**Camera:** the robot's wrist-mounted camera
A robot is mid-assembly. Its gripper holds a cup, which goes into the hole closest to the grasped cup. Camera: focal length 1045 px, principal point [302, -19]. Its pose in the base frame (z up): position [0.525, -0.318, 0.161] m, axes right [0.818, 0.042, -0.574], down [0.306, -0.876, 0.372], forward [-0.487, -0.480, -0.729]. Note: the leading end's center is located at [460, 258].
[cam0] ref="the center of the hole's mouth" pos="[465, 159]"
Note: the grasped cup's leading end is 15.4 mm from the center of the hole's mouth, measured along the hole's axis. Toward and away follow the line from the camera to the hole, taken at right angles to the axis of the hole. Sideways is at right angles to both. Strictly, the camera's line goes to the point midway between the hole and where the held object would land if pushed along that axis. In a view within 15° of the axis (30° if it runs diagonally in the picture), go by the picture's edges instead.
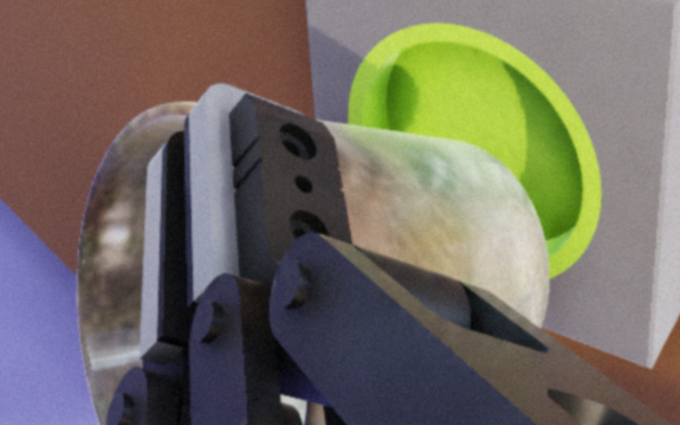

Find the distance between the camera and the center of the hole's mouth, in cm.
24.6 cm

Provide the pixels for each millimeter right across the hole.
4.5

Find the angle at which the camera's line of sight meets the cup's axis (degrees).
42

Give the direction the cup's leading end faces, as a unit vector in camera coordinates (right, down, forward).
[0.75, 0.01, 0.66]

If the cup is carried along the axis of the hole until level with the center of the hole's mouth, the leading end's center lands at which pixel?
[491, 221]

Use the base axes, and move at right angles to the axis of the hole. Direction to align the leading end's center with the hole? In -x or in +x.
-x

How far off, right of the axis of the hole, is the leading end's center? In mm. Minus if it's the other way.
13.5

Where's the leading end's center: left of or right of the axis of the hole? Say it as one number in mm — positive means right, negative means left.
13.5

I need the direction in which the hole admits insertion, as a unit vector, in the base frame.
[0.00, 0.00, -1.00]

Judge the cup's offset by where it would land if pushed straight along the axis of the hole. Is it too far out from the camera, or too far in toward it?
Too far out from the camera, 9.2 mm.

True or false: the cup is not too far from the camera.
False

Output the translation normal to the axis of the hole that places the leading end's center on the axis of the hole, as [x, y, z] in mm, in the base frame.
[-8.6, 13.9, 0.0]

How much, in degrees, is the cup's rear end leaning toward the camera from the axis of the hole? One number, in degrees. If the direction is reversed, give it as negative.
9

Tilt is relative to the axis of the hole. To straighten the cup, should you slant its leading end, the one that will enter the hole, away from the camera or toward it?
toward

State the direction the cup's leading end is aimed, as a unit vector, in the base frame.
[0.30, -0.30, -0.91]

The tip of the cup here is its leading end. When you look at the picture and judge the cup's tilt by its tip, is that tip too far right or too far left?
The tip is too far right.

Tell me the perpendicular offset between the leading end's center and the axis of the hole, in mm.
16.3
